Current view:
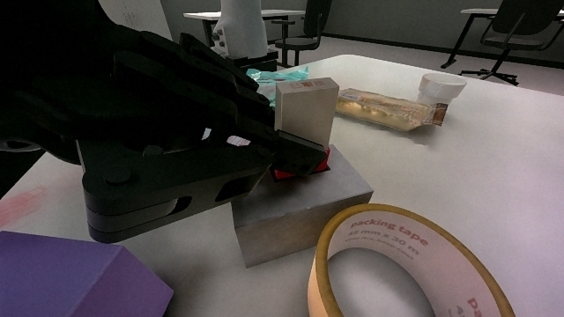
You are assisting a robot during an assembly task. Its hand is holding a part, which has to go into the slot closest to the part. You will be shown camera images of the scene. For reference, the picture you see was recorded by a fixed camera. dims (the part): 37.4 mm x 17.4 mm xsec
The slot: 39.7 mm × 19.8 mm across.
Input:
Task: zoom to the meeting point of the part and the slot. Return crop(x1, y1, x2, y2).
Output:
crop(230, 70, 380, 220)
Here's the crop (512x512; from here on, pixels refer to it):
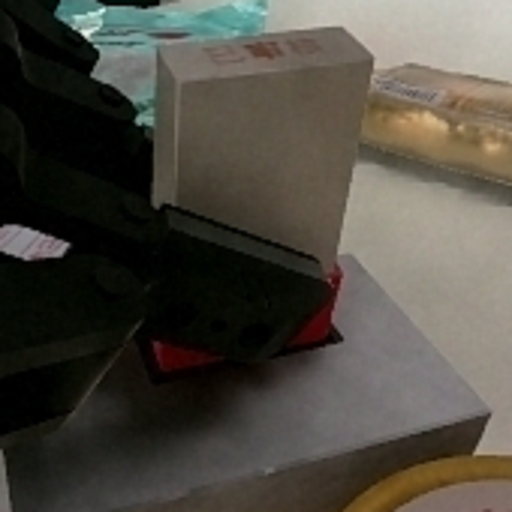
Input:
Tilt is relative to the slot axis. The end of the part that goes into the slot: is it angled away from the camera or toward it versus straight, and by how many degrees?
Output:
Away from the camera, 6°
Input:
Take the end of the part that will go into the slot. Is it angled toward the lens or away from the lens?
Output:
Away from the lens
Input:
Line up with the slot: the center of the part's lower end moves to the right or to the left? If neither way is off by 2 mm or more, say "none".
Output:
none
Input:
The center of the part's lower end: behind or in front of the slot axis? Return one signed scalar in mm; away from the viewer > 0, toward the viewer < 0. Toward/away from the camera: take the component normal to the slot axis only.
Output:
-0.1
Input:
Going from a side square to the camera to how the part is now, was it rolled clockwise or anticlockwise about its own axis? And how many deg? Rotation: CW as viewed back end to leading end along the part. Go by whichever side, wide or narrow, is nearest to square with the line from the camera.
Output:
24° anticlockwise
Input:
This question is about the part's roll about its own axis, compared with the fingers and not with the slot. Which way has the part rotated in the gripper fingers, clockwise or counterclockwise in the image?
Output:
Counterclockwise
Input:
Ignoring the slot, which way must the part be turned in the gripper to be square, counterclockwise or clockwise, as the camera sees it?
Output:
It must be turned clockwise in the gripper.
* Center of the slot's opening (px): (234, 330)
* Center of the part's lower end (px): (233, 326)
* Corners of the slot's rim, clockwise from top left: (136, 319), (296, 287), (335, 340), (161, 380)
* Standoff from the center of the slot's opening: 1.2 mm
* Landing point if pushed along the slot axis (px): (233, 330)
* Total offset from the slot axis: 0.2 mm
